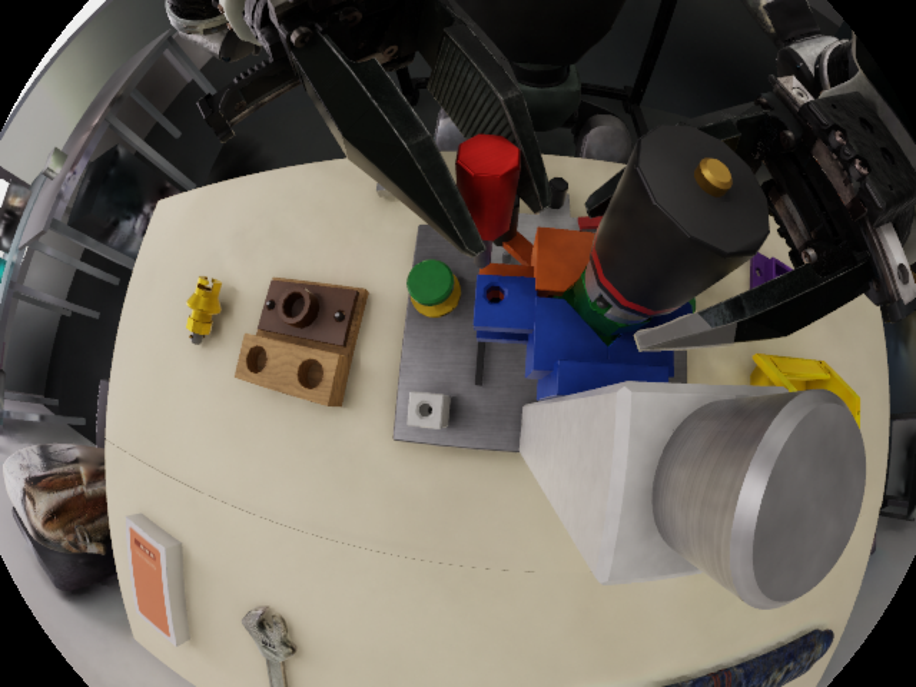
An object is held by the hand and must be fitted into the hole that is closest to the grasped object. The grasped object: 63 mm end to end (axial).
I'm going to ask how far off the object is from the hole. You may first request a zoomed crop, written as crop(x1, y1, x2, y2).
crop(430, 200, 580, 350)
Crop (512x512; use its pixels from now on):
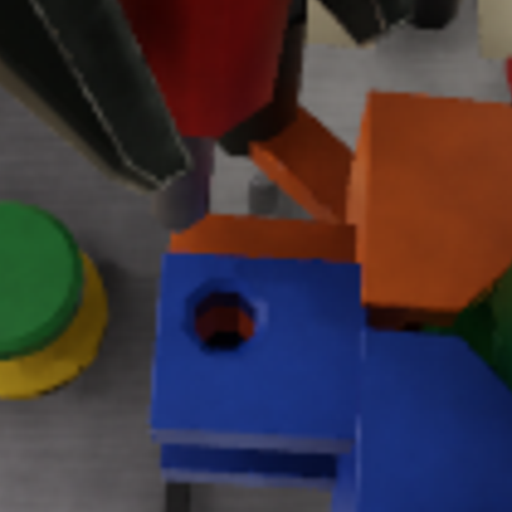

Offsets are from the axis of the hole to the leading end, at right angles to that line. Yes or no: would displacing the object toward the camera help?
Yes

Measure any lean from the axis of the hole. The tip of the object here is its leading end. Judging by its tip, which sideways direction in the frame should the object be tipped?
Right

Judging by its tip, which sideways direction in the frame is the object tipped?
Left

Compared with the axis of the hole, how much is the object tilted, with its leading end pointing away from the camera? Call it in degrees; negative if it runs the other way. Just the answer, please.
-1
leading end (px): (176, 224)
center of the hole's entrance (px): (224, 316)
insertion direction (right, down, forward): [0.11, 0.19, 0.98]
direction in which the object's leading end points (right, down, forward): [0.03, 0.22, 0.98]
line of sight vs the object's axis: 25 degrees
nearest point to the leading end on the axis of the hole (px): (224, 294)
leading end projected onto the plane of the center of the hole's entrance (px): (179, 249)
